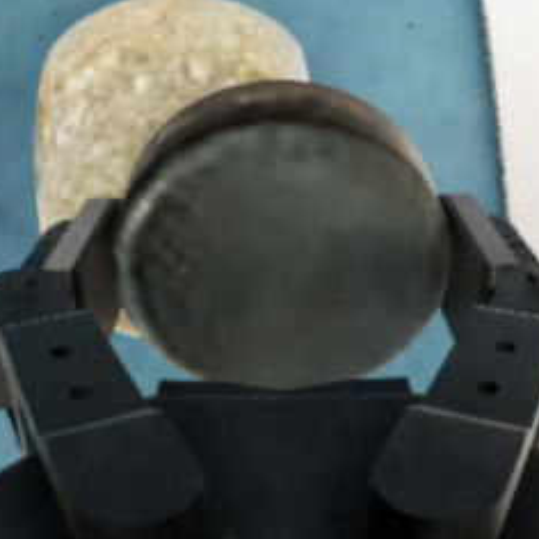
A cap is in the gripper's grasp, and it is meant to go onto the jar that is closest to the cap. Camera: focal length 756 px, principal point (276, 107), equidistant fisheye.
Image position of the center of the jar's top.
(174, 237)
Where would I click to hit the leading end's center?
(279, 224)
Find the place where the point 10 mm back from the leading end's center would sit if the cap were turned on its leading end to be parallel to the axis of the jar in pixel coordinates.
(285, 243)
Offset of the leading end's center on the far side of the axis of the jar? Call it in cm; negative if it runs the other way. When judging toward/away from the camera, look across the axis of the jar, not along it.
-0.45
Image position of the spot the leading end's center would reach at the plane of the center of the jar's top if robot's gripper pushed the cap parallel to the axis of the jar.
(275, 208)
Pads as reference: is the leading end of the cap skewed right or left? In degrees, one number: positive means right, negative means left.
+0.2
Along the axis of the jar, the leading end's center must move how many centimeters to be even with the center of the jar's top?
0.98 cm
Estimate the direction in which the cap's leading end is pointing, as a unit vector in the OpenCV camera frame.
[0.00, -0.40, 0.92]
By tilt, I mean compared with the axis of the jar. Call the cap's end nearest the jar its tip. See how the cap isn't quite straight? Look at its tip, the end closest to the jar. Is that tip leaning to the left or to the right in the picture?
Right
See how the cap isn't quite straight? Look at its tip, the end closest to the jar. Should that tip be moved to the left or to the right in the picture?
Left
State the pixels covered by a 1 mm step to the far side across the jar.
4.1
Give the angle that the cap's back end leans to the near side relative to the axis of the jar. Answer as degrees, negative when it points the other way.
-9.4
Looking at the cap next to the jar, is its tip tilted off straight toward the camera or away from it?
Its tip is tilted off toward the camera.
